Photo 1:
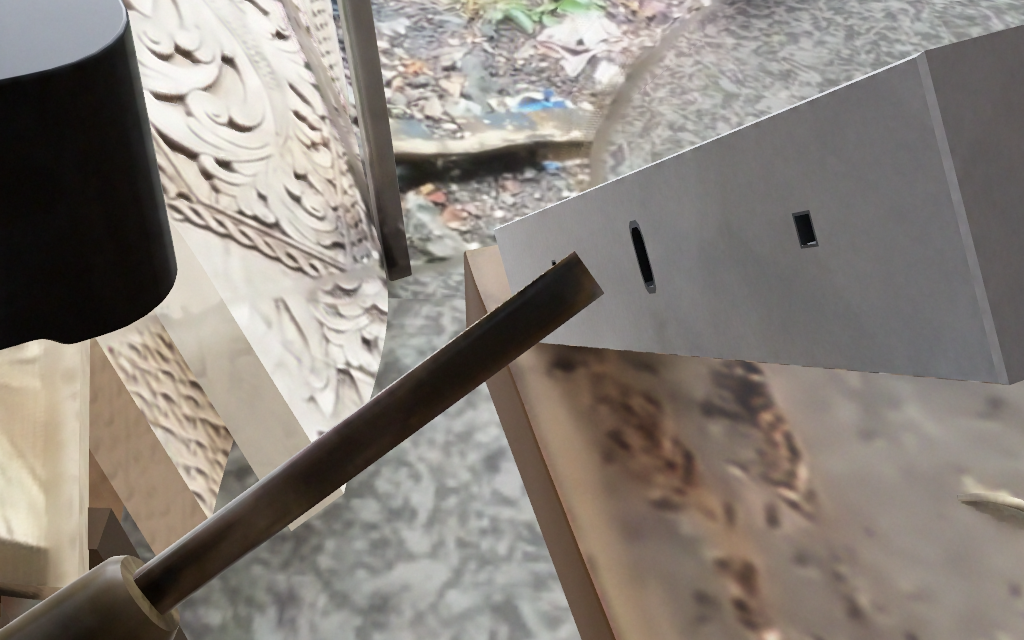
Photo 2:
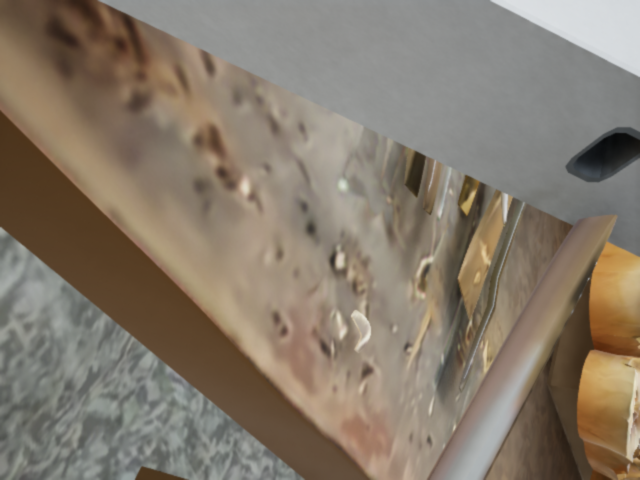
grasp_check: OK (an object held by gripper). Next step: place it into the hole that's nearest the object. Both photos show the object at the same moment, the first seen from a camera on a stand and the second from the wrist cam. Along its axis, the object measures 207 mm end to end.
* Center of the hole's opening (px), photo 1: (642, 257)
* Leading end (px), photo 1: (589, 272)
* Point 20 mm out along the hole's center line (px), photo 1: (532, 289)
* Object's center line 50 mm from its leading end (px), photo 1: (348, 448)
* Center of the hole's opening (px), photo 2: (607, 156)
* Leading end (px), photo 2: (597, 217)
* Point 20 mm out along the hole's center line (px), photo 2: (583, 288)
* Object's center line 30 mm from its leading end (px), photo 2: (482, 429)
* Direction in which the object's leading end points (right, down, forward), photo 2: [0.51, -0.85, 0.12]
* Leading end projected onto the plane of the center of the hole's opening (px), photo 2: (607, 156)
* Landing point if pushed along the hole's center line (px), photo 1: (642, 256)
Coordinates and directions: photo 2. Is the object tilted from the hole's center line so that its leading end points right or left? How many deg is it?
Right, 17°
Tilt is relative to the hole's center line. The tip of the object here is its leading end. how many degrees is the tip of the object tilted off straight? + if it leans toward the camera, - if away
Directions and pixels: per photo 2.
+14°
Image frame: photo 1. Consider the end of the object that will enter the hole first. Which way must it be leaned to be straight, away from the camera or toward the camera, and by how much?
Away from the camera, 9°
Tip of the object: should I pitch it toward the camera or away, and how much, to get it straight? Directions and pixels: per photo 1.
Away, 9°
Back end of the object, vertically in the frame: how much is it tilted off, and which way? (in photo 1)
20°, down
